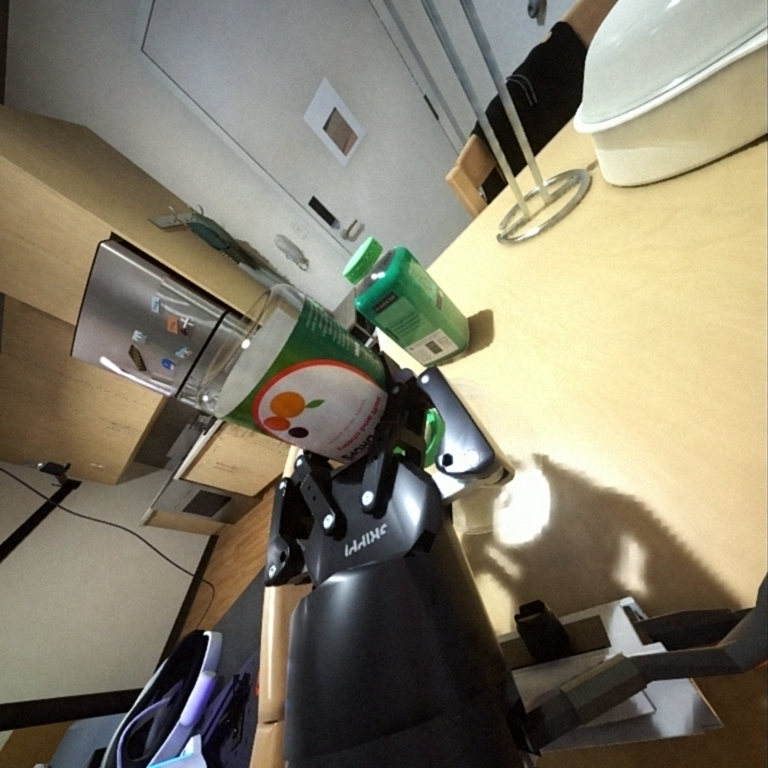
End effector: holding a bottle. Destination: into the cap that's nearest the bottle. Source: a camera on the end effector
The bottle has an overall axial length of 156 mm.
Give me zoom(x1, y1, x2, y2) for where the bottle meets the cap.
zoom(200, 300, 480, 580)
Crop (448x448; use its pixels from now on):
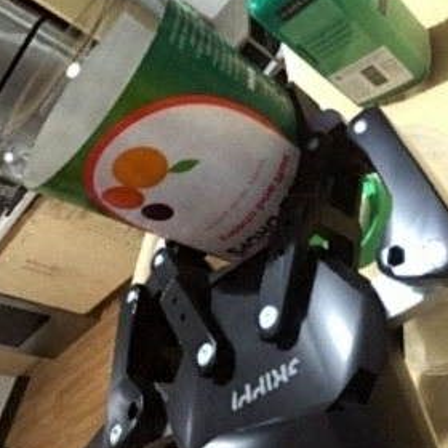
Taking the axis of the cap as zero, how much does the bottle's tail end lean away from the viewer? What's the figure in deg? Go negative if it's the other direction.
-8
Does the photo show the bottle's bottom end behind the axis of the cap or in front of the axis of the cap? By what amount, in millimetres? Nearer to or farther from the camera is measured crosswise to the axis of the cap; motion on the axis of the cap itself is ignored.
in front, 3.8 mm
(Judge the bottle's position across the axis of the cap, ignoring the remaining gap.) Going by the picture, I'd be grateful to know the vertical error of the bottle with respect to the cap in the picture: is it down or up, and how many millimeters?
Down, 6.1 mm
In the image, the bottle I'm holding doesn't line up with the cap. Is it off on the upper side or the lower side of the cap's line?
lower
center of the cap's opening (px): (339, 213)
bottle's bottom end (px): (331, 220)
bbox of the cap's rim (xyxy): [306, 171, 377, 259]
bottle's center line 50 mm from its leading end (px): (273, 186)
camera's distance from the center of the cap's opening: 23.1 cm
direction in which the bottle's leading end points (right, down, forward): [0.64, 0.48, 0.61]
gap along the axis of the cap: 5.7 mm
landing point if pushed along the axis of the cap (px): (338, 224)
